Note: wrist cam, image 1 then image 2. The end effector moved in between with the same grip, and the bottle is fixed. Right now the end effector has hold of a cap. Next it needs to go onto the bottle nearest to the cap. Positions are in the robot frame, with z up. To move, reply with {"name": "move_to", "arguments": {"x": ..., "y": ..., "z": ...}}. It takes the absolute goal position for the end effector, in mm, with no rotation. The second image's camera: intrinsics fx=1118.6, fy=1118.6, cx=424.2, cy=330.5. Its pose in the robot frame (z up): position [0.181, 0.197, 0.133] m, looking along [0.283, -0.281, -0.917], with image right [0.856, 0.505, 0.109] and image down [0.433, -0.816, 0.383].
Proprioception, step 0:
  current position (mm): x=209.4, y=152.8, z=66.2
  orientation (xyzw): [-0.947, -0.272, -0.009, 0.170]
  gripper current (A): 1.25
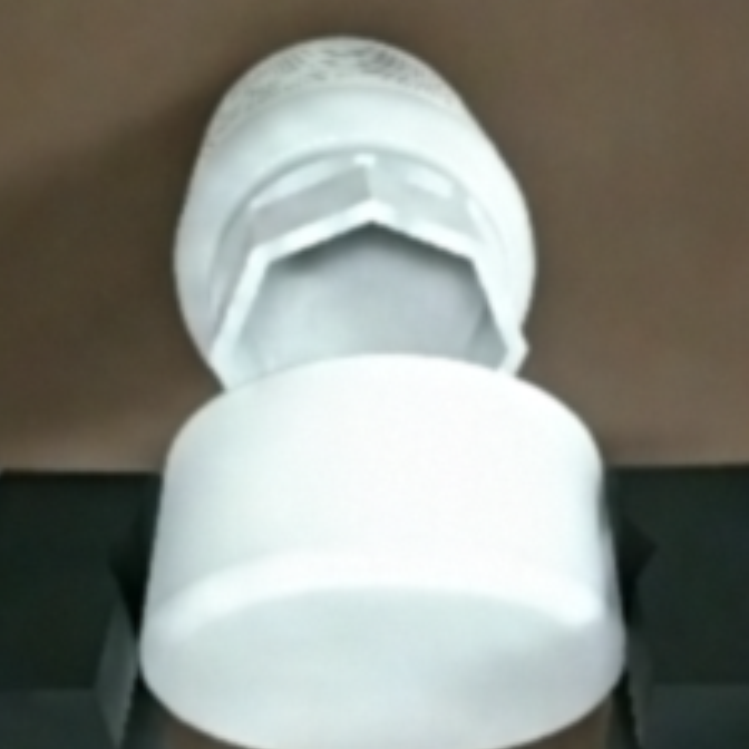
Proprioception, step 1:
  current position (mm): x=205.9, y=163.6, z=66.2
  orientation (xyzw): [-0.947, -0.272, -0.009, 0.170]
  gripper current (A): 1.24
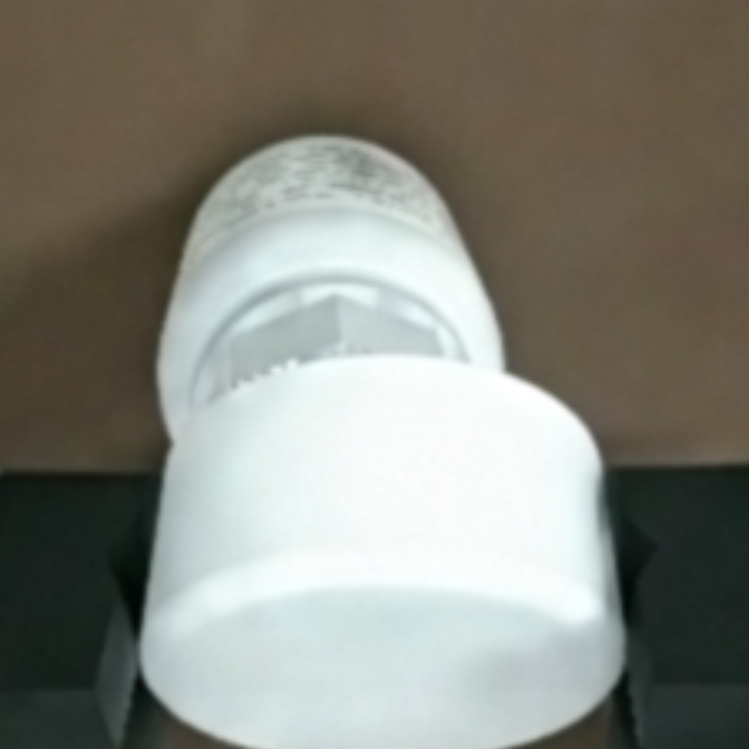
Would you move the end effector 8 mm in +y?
{"name": "move_to", "arguments": {"x": 205.9, "y": 171.6, "z": 66.2}}
